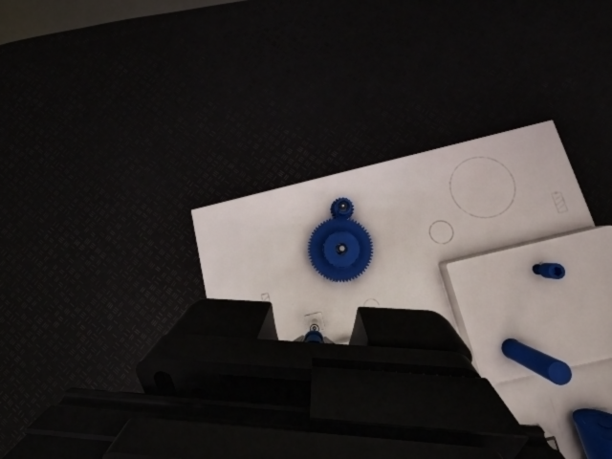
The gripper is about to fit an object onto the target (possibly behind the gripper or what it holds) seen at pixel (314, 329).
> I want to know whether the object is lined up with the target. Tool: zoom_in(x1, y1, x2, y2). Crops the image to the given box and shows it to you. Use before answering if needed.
zoom_in(260, 300, 360, 400)
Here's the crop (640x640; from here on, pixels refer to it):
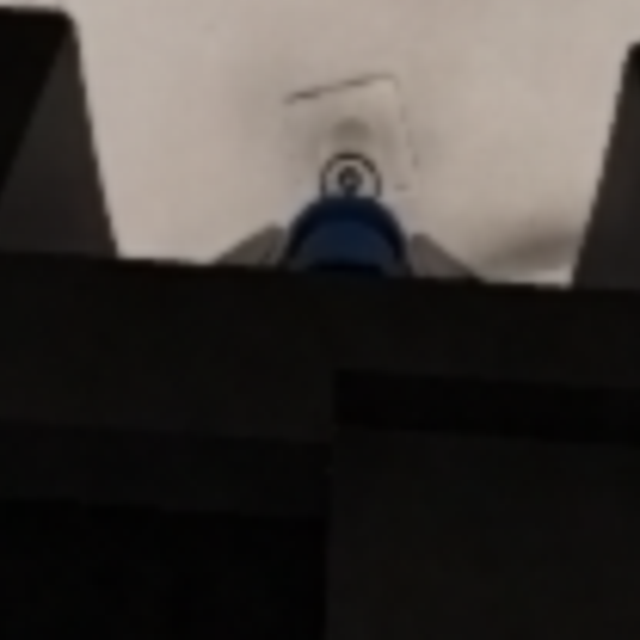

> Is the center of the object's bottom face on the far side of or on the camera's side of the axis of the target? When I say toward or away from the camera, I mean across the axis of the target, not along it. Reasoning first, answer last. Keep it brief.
Leading end at (346, 256), target at (349, 185)
Gap along the axis ≈ 32.8 mm
Pushed straight on, it lands at (349, 155)
Its miss has a component of 29.9 px towards the camera
Scale that way ≈ 7.49 px/mm
Offset = 29.9 / 7.49 = 4.0 mm
So: camera's side

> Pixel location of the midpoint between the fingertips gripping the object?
(340, 263)

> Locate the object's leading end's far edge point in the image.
(344, 322)

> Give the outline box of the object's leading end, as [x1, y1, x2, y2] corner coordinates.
[282, 190, 410, 322]

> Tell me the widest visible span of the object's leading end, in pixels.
132 px

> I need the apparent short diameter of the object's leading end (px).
127 px

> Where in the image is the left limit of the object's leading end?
(282, 252)

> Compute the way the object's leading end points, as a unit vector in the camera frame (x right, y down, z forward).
[0.05, 0.07, 1.00]

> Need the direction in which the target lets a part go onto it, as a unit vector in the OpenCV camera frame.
[0.05, 0.10, 0.99]

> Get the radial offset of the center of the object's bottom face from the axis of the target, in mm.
4.0 mm
